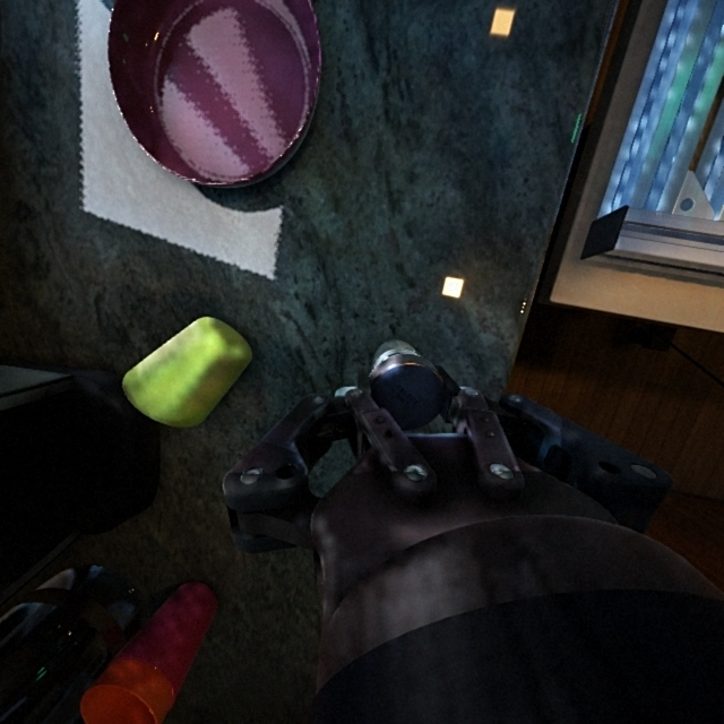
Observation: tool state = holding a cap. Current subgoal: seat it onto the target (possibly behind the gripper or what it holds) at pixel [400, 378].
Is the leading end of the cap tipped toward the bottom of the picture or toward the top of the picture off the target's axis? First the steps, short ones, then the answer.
Leading end at (402, 387)
10 mm back along its center line: (405, 395)
If it were straight, that would be at (404, 392)
The difference has a component of 3.1 px toward the bottom of the picture
At about 1.65 px/mm, that's 3.1 / 1.65 = 1.9 mm
Its rear end leans asin(1.9 / 10) = 11° that way, so its leading end points toward the top of the picture
So: up

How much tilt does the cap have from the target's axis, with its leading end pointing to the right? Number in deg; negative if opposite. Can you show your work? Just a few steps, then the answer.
Leading end at (402, 387)
10 mm back along its center line: (405, 395)
If it were straight, that would be at (404, 392)
The difference has a component of 1.6 px to the right
At about 1.73 px/mm, that's 1.6 / 1.73 = 0.9 mm
Its rear end leans asin(0.9 / 10) = 5° that way, so its leading end points to the left
So: -5

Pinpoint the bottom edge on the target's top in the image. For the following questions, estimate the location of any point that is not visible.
(399, 405)

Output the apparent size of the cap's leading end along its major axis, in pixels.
74 px

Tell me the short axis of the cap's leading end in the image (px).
64 px

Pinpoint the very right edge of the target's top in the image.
(429, 378)

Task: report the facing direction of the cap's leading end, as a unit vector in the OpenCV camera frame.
[-0.01, -0.35, 0.94]

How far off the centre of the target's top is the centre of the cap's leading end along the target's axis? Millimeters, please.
Unclear when looking along the axis: roughly 13 to 32 mm. A look from the side would settle it.

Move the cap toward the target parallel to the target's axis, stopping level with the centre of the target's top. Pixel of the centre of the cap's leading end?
(400, 378)

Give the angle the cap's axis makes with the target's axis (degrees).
12°
